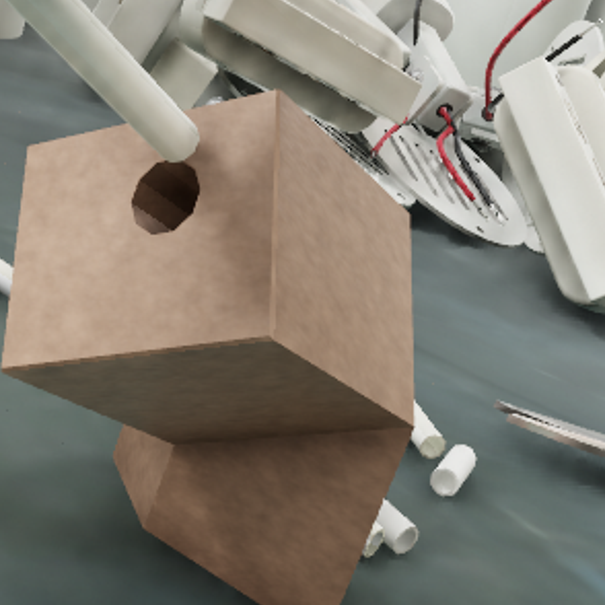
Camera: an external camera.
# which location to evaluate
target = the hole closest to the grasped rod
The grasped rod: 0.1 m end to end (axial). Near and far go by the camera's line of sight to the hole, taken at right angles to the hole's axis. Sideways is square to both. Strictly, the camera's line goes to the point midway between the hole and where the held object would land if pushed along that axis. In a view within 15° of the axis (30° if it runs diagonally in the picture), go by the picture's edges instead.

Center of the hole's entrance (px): [165, 196]
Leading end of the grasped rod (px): [179, 142]
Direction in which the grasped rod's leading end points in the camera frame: [0.45, 0.46, 0.76]
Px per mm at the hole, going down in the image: 8.6
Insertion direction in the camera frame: [0.51, 0.39, 0.76]
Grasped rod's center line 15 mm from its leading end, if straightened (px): [106, 85]
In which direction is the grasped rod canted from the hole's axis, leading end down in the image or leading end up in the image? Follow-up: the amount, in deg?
5° down
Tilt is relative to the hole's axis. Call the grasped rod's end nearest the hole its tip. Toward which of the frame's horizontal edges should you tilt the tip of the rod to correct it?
Toward the top edge
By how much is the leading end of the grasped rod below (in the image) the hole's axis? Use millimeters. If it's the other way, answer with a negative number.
-6
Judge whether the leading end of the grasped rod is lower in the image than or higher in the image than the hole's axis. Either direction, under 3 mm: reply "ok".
Higher
